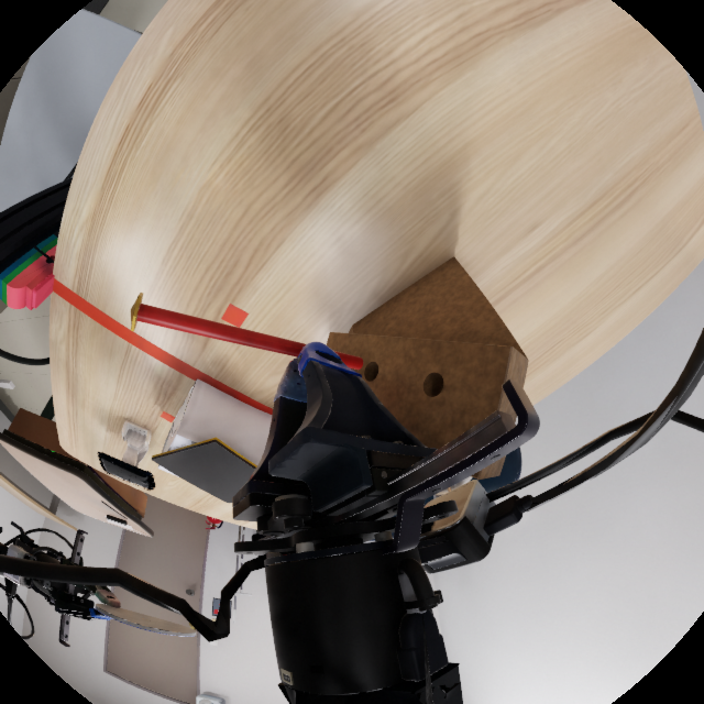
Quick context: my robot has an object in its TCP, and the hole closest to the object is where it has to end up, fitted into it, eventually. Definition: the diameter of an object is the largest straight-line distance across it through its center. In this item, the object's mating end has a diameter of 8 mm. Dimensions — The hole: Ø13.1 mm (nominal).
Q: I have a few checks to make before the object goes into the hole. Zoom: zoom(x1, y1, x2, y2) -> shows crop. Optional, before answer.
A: zoom(280, 300, 400, 420)
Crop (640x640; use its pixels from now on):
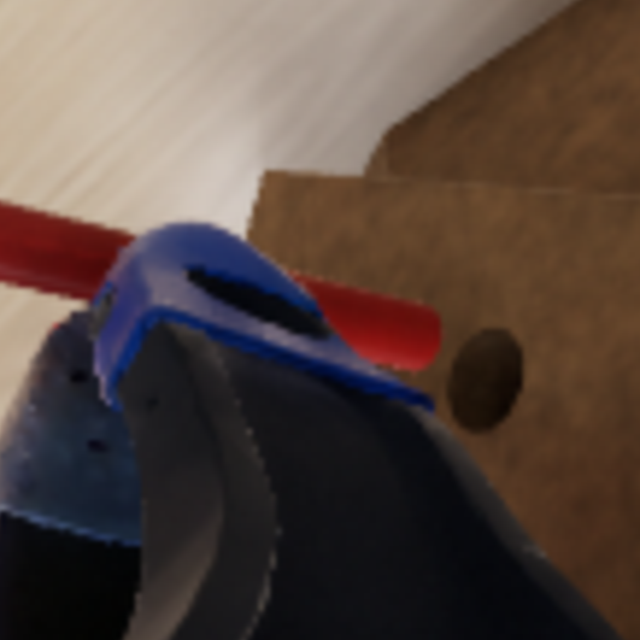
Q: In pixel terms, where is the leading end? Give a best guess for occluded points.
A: x=432, y=340
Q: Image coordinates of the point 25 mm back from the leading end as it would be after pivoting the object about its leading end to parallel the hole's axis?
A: x=263, y=285
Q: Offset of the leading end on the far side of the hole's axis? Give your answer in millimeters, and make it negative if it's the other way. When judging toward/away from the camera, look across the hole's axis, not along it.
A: +2.3
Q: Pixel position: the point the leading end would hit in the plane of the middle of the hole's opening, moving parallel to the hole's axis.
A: x=479, y=355
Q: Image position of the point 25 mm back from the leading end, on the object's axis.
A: x=261, y=301
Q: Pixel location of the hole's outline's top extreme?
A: x=501, y=327
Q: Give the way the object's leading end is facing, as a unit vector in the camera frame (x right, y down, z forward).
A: [0.76, 0.19, 0.62]
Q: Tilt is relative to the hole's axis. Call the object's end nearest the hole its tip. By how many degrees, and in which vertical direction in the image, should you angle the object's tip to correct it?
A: 4° down
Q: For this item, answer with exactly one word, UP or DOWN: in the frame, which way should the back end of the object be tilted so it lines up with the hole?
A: UP
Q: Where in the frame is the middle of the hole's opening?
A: x=485, y=380
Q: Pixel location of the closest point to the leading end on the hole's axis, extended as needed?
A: x=437, y=365
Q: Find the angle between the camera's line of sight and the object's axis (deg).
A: 50
